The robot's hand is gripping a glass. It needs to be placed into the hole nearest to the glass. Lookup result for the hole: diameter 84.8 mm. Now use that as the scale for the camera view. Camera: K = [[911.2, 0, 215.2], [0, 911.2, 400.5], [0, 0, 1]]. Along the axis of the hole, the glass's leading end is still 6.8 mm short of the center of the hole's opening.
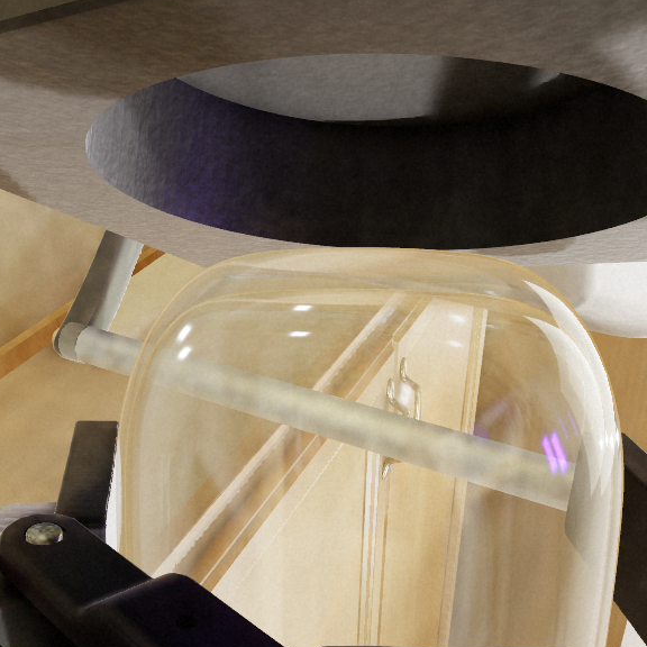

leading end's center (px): [365, 262]
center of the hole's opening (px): [377, 182]
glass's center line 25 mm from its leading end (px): [360, 408]
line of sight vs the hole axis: 73 degrees
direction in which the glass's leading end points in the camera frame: [0.03, -1.00, -0.05]
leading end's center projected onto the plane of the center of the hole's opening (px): [368, 223]
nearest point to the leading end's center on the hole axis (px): [373, 228]

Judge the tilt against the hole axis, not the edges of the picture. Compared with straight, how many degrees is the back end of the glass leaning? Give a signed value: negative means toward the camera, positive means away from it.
+6°

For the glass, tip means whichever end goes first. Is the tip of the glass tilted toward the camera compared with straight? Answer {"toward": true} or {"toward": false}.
{"toward": true}

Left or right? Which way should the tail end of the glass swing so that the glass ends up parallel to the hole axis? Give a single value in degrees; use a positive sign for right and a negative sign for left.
-2

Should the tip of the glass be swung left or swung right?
It should be swung right.

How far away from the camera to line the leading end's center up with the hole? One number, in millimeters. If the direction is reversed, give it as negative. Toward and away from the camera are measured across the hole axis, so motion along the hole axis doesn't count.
-23.1

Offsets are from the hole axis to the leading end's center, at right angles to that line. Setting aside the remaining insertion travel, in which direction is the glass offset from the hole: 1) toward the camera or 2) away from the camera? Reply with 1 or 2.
2

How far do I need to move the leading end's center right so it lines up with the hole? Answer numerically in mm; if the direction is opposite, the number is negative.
0.9
